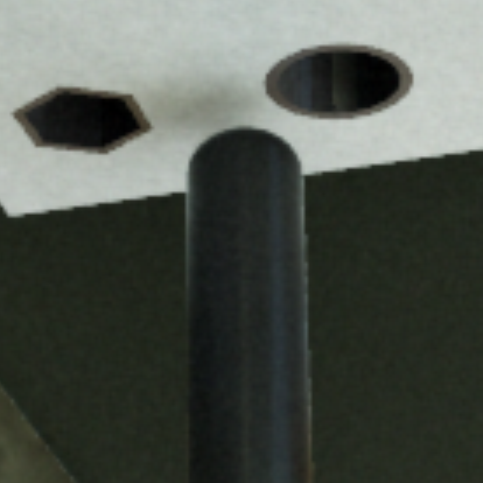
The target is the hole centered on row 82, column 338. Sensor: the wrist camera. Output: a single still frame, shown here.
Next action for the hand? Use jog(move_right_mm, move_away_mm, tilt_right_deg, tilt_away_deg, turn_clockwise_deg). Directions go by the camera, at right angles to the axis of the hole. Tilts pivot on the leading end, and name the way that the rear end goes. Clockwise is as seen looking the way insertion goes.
jog(8.3, -2.5, 0, 10, 0)
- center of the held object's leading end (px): (244, 149)
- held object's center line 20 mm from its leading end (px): (247, 340)
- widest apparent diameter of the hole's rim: 123 px
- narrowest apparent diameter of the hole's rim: 62 px
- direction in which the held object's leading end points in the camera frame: [-0.02, -0.84, 0.54]
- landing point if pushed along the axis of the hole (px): (243, 100)
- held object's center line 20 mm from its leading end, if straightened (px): (249, 361)
